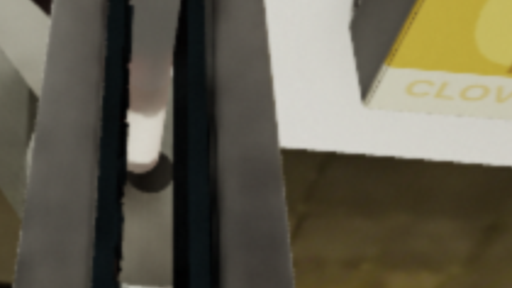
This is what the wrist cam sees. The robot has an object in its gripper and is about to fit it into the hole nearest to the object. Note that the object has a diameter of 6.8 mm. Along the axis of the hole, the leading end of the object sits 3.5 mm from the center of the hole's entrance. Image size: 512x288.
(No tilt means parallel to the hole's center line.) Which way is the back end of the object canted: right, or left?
It's canted left.
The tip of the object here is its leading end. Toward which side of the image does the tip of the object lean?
Right
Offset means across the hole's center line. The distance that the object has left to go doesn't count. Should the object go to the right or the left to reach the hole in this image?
The right
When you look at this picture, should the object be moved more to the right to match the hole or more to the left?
right
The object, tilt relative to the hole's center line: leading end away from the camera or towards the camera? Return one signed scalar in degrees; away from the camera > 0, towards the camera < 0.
+4
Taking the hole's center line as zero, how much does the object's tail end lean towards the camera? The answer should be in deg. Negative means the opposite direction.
+4
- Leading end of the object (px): (138, 155)
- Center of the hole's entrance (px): (149, 170)
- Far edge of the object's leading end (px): (142, 137)
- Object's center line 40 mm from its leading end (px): (154, 12)
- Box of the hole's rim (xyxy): [123, 147, 174, 193]
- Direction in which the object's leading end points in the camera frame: [-0.06, 0.62, 0.78]
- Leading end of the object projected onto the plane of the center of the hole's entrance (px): (136, 165)
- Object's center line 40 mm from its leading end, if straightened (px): (174, 2)
